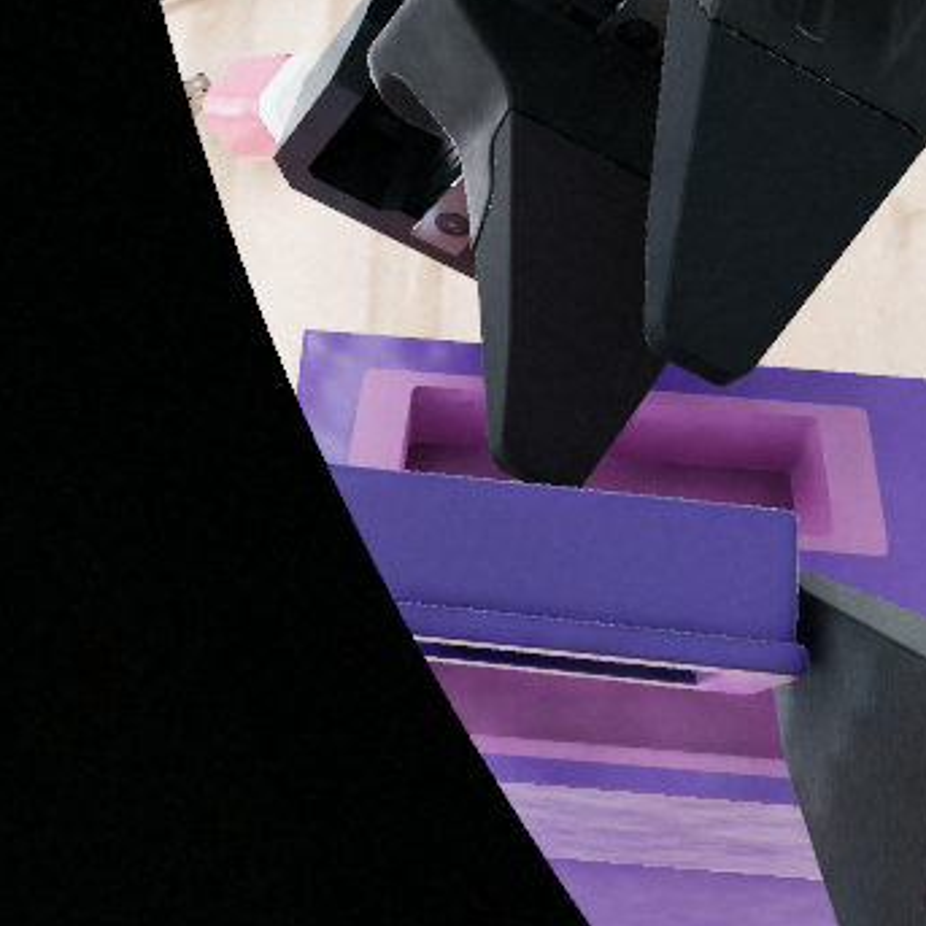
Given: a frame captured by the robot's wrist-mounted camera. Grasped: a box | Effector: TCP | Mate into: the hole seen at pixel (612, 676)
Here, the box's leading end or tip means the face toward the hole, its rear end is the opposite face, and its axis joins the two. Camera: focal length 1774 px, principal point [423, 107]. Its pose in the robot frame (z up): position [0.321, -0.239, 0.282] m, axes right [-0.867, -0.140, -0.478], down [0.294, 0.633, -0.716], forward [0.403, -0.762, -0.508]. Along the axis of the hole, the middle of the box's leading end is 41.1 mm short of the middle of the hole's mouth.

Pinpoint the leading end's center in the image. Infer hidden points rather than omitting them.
[490, 596]

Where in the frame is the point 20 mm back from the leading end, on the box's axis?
[495, 575]

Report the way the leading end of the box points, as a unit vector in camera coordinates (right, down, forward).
[0.01, 0.36, 0.93]

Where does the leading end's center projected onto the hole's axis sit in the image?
[658, 564]

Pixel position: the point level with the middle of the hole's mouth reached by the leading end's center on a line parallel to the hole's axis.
[469, 704]

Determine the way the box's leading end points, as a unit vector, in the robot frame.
[0.47, -0.49, -0.74]

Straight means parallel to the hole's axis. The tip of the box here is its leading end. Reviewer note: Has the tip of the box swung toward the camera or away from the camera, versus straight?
The tip has swung 14° away from the camera.

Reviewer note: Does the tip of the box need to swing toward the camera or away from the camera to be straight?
The tip needs to swing 14° toward the camera.

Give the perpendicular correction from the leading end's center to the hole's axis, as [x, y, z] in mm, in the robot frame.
[-15.9, -6.4, -8.3]

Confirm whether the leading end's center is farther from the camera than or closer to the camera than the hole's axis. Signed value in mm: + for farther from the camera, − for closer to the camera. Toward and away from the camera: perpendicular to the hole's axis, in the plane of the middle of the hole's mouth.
-9.8

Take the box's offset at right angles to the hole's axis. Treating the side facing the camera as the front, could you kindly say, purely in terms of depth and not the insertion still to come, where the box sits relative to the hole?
In front of it

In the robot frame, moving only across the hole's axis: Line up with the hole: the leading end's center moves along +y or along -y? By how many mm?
6.4 mm -y

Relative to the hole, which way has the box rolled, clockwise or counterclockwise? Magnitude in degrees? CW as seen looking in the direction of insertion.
2° clockwise

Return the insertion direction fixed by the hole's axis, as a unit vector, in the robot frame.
[0.53, -0.26, -0.81]
